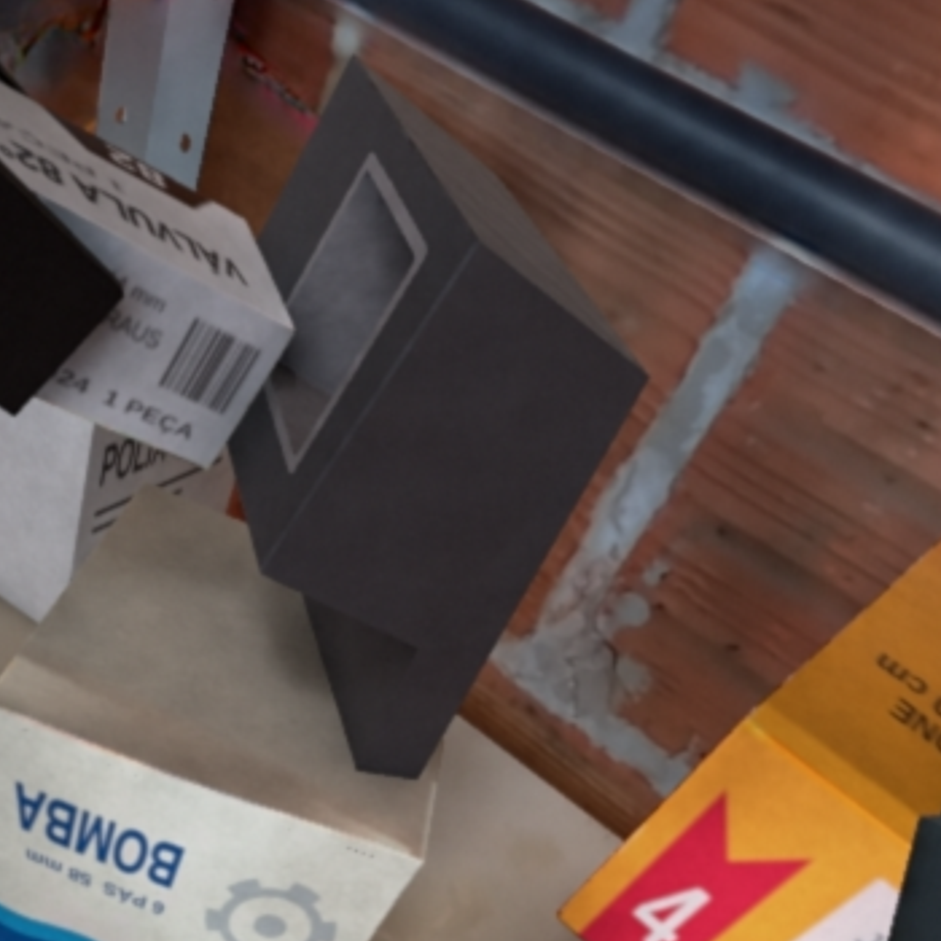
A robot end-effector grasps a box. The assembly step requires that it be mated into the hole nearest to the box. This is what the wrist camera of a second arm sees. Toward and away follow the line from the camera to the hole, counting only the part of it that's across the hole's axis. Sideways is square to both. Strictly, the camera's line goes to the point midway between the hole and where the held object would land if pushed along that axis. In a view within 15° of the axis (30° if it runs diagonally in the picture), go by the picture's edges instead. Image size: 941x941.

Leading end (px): (227, 349)
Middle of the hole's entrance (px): (330, 314)
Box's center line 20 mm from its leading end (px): (149, 309)
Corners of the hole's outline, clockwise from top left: (366, 168), (419, 259), (294, 457), (261, 355)
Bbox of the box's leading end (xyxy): [164, 219, 300, 472]
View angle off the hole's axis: 68°
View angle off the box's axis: 58°
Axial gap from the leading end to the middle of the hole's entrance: 7.9 mm
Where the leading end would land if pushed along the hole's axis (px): (257, 367)

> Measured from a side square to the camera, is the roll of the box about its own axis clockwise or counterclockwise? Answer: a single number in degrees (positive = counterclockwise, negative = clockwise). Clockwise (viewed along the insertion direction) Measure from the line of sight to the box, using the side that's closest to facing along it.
-24

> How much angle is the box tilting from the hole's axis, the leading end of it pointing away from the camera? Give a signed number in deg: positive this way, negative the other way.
13

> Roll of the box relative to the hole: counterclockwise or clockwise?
Clockwise

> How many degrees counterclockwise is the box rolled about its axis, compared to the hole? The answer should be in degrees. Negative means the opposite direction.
-5

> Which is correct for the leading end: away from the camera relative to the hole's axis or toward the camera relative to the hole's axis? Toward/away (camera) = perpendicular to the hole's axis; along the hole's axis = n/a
Away
